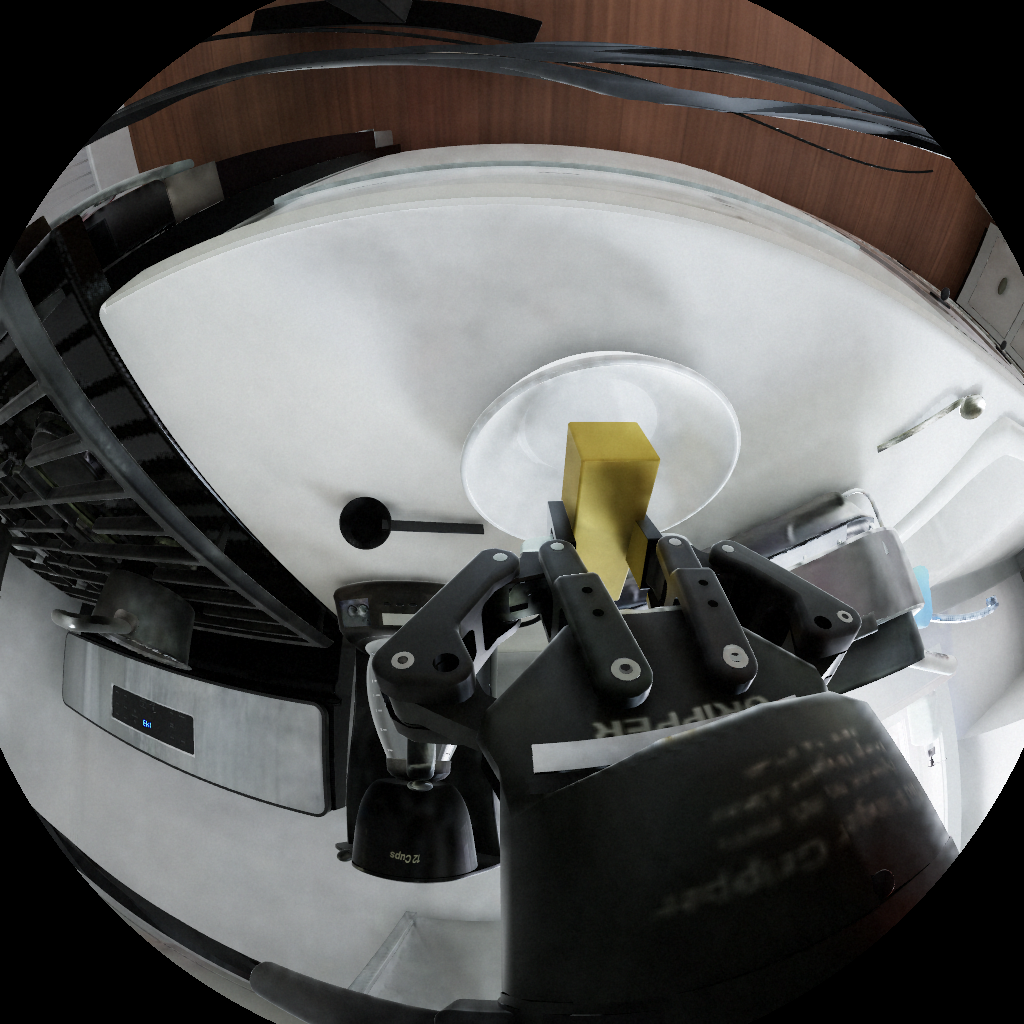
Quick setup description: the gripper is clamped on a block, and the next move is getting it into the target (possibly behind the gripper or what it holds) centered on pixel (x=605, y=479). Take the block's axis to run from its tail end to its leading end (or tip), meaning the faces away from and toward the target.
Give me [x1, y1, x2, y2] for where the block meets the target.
[310, 200, 800, 690]
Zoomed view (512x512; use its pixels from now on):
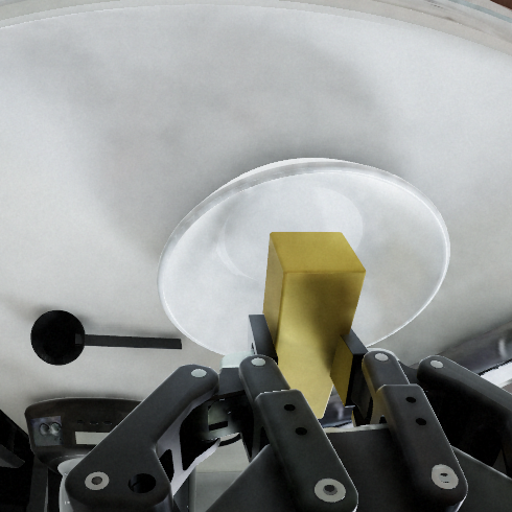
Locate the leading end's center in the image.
(294, 315)
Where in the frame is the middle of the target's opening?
(308, 292)
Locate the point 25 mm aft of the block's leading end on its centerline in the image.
(305, 357)
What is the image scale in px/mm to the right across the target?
2.2
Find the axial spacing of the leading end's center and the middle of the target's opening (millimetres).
11.3 mm
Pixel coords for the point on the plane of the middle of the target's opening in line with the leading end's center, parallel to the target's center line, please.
(290, 294)
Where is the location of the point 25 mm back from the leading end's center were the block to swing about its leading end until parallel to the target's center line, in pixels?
(302, 365)
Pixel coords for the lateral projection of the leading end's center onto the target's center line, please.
(312, 312)
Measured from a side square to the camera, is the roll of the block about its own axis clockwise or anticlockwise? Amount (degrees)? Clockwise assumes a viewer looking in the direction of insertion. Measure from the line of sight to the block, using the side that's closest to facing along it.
clockwise, 18 deg
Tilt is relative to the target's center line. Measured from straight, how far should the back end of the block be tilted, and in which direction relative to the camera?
13°, away from the camera
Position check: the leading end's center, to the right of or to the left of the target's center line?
left
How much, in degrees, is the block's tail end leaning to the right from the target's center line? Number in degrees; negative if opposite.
+4
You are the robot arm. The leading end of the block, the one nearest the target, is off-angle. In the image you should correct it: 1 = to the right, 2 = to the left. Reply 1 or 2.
1
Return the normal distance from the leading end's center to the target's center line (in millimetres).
8.1 mm
